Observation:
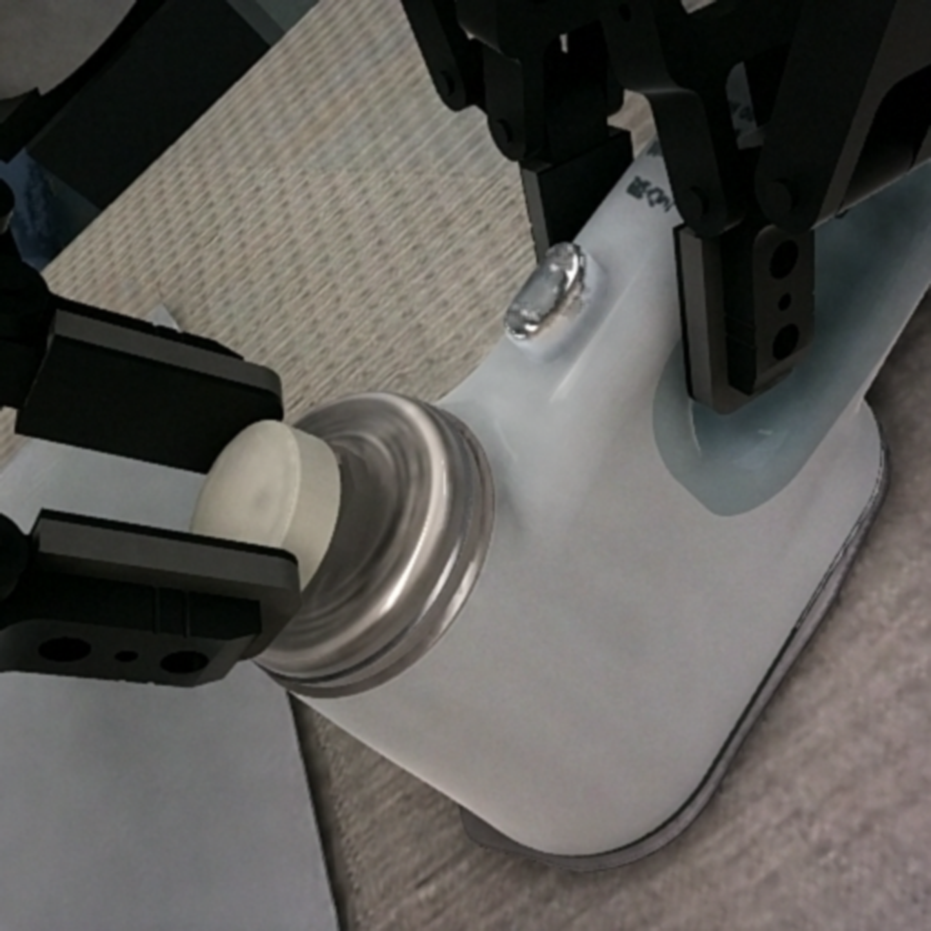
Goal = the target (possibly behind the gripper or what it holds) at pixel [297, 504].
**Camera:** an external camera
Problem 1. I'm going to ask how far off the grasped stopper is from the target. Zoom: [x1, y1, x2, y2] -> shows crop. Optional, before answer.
[90, 360, 480, 750]
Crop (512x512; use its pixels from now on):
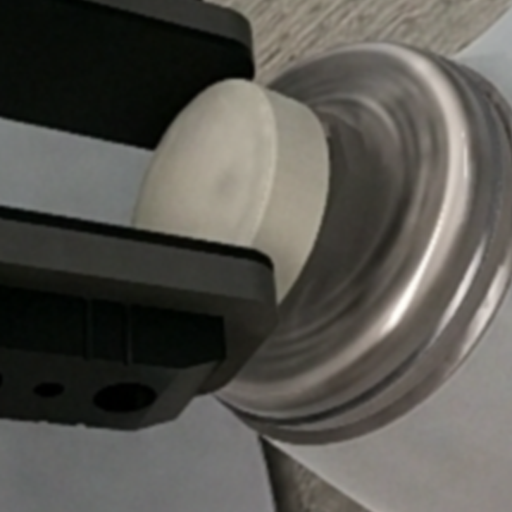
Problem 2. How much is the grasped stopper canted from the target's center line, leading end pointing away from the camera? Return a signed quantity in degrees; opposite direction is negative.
-8
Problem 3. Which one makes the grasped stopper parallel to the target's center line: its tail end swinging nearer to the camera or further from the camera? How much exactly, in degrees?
8 degrees nearer
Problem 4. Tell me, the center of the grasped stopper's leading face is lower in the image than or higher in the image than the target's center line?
Lower
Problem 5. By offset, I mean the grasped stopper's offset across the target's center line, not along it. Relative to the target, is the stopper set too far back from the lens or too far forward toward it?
Too far forward toward the lens, 4 mm.
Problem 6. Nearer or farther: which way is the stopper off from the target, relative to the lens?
Nearer
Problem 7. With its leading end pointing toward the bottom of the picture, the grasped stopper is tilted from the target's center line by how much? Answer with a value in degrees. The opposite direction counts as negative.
-9
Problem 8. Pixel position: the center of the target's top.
(272, 190)
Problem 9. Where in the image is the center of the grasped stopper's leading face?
(251, 216)
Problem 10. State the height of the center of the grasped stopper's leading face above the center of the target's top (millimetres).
4
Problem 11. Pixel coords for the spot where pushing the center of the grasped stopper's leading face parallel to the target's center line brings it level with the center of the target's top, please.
(274, 229)
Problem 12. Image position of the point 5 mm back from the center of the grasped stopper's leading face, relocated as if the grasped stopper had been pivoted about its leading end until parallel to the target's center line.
(223, 199)
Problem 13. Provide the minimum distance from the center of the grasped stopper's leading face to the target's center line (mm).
6
